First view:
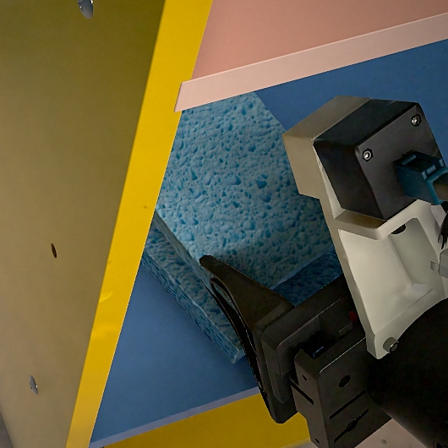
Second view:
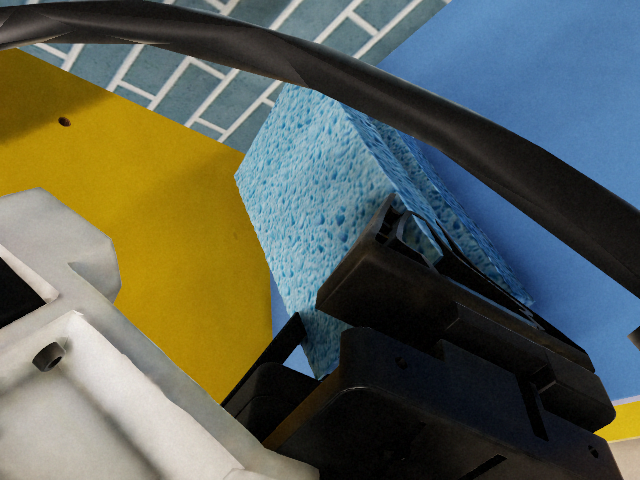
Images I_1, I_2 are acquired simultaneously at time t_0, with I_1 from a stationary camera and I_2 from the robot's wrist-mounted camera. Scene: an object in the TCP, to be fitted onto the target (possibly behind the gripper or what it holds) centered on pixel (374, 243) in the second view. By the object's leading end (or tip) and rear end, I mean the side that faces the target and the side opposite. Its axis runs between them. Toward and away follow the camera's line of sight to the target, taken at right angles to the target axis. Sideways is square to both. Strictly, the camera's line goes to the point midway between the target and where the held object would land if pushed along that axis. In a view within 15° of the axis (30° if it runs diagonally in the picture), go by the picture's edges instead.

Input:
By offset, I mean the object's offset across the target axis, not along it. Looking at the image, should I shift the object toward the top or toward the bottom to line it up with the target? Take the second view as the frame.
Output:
Shift it toward the bottom of the image.

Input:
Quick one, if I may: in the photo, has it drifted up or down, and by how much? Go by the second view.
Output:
Up, 7.1 mm

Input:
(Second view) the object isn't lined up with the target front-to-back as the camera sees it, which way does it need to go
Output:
forward, toward the camera

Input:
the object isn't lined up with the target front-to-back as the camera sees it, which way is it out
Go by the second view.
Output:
back, away from the camera

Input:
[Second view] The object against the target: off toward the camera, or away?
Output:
away

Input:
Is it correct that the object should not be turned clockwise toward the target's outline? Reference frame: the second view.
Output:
Yes

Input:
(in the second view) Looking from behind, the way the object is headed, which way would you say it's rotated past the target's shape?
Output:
Clockwise.

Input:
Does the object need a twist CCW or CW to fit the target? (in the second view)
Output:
It needs a 2.0° twist CCW.

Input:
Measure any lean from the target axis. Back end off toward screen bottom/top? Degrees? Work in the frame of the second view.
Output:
Toward screen bottom, 10.5°
